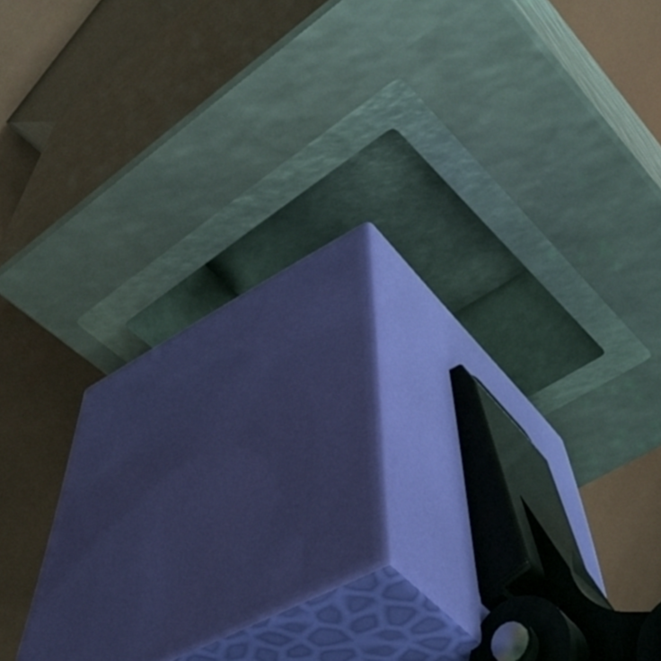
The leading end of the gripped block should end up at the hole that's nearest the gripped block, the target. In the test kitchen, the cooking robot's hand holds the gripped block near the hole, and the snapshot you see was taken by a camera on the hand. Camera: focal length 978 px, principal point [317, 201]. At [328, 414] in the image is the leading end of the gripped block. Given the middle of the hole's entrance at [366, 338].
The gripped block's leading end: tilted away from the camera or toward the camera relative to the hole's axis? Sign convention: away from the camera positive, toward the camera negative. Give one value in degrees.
-1

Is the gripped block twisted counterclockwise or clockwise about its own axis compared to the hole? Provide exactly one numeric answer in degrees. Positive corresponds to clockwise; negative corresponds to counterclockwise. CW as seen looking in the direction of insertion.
4

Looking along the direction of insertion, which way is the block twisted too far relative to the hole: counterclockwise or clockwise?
clockwise

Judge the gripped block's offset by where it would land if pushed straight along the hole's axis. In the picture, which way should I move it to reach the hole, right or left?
right

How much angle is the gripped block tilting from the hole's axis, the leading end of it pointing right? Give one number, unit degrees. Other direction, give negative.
0

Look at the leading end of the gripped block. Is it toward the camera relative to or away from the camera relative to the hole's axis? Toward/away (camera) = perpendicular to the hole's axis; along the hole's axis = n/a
away

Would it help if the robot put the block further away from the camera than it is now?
No

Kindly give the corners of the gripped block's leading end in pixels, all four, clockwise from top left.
[82, 387], [368, 216], [565, 439], [298, 563]

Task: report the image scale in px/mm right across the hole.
5.5

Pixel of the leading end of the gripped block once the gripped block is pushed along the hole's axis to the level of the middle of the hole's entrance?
[327, 367]

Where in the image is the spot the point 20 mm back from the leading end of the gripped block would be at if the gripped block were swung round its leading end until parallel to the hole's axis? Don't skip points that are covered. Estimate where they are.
[329, 506]
